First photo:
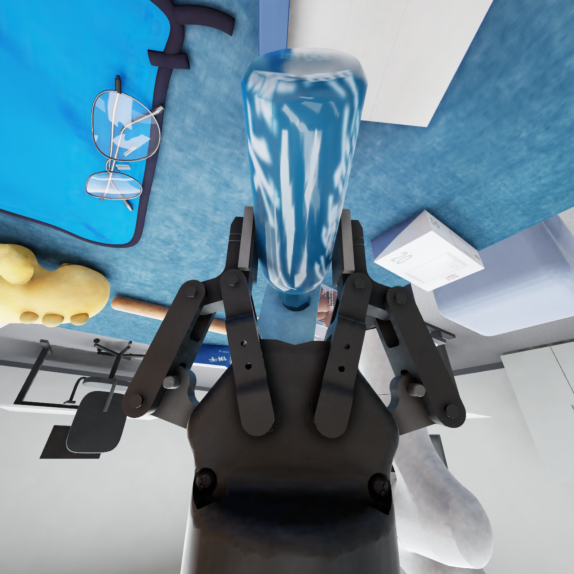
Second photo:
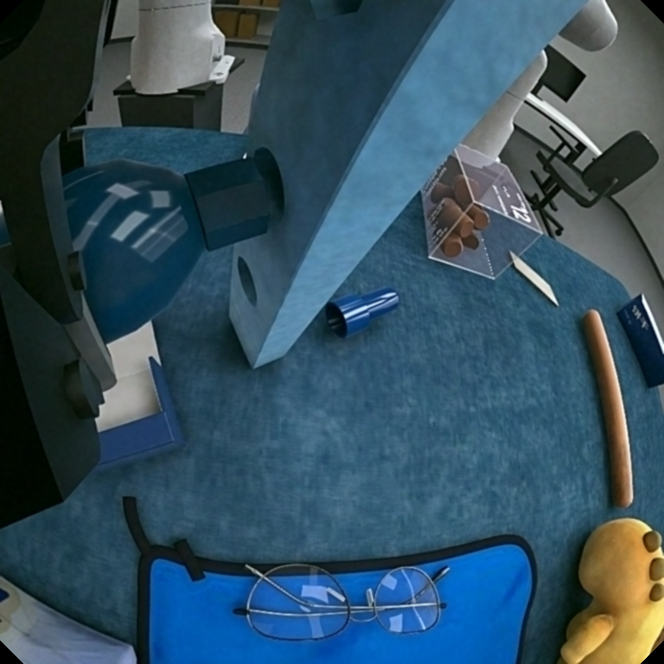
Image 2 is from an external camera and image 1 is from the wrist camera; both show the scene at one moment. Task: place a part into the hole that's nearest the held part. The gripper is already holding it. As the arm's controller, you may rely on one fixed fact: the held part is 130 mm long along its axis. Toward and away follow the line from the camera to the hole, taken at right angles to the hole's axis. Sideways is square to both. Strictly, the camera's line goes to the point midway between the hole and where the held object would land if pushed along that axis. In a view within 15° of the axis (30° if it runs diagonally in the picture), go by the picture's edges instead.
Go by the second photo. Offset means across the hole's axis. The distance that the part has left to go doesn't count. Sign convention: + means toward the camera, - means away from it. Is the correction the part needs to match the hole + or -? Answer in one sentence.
The correction is -.
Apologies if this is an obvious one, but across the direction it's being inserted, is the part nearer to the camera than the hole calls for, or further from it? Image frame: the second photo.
nearer
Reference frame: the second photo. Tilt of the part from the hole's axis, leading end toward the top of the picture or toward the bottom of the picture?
up
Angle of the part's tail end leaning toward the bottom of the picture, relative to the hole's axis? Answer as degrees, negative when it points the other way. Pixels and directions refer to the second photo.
3
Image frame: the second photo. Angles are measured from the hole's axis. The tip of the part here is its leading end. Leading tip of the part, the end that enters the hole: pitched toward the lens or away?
Toward the lens
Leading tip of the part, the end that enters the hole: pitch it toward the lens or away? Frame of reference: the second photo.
Away
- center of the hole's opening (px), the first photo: [296, 297]
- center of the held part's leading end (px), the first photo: [293, 294]
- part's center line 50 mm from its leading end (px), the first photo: [296, 245]
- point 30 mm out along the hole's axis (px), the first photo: [297, 274]
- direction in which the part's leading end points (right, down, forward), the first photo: [-0.01, 0.59, 0.81]
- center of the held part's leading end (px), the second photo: [255, 194]
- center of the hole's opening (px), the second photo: [265, 187]
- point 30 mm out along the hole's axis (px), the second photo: [154, 217]
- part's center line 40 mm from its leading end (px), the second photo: [106, 249]
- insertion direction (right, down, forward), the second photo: [0.84, -0.35, 0.41]
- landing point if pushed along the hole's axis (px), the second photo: [268, 191]
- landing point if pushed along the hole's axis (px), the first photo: [293, 297]
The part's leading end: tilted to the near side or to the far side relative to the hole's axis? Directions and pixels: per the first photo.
near side
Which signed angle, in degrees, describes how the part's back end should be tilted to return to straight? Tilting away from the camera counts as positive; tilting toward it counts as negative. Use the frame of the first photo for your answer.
-5°
